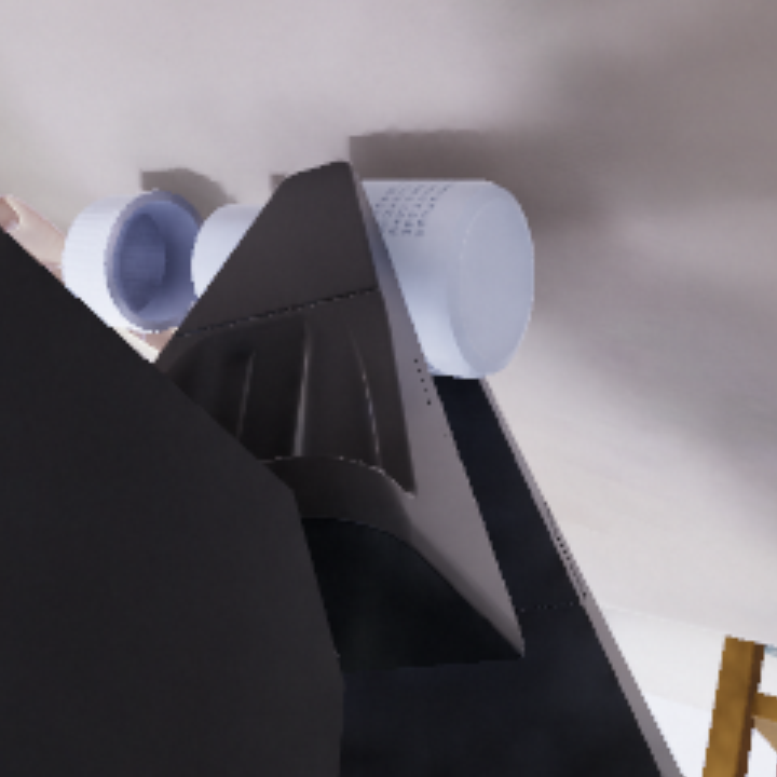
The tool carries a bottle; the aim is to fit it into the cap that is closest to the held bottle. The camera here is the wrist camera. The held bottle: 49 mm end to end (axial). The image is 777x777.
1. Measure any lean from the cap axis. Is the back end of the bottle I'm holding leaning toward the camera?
No.
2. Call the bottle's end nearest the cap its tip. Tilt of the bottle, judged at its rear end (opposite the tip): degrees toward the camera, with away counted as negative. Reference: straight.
-4°
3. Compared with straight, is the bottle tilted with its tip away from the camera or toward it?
It's tilted with its tip toward the camera.
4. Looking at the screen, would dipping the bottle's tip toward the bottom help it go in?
Yes
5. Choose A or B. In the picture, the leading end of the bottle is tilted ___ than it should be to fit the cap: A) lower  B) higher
B
